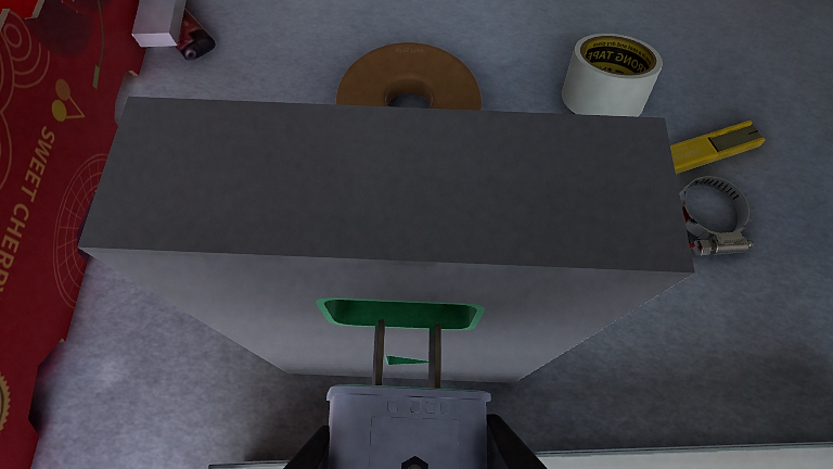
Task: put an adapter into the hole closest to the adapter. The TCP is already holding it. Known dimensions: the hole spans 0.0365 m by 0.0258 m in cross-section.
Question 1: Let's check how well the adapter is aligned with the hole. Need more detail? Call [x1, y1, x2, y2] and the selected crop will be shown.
[270, 159, 580, 469]
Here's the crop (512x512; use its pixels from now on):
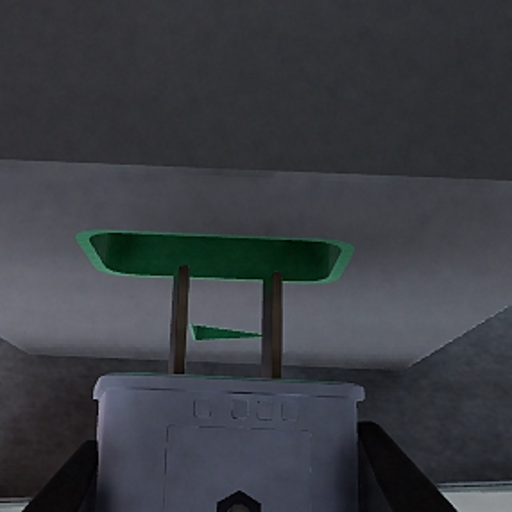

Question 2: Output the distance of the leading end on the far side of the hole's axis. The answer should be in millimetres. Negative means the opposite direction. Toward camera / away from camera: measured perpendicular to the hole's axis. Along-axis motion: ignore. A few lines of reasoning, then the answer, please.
Leading end at [227, 272], hole at [216, 259]
Gap along the axis ≈ 4.2 mm
Pushed straight in, it lands at [228, 243]
Its miss has a component of 16.5 px closer to the camera
Scale that way ≈ 1.7 px/mm
Offset = 16.5 / 1.7 = 9.7 mm
Answer: -9.7

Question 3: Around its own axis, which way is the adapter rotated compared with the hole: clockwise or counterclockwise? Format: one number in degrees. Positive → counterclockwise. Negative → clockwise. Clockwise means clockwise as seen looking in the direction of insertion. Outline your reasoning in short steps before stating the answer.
Across its leading end, its midline runs from [176, 269] to [277, 276]
Matched to the hole, that would run from [175, 271] to [279, 274]
So it's rolled about 11° clockwise
Answer: -11

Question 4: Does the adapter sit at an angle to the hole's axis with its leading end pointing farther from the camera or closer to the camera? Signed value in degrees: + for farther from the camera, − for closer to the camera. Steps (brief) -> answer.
If it were straight, the adapter would be seen about 77° from end-on
It's seen about 77° from end-on
Its rear end leans 77 - 77 = 0°
Answer: 0

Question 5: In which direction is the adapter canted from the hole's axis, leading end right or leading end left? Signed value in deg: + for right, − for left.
-1

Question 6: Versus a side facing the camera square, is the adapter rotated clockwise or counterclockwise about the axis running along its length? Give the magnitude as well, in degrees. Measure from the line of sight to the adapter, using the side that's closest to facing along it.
11° clockwise

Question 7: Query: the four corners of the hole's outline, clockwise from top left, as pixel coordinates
[83, 231], [345, 242], [325, 282], [109, 273]

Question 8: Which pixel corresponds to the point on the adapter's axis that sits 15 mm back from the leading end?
[224, 384]

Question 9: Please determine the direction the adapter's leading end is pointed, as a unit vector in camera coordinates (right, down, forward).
[0.02, -0.92, 0.40]

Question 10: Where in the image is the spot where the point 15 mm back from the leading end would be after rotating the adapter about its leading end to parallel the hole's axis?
[222, 384]
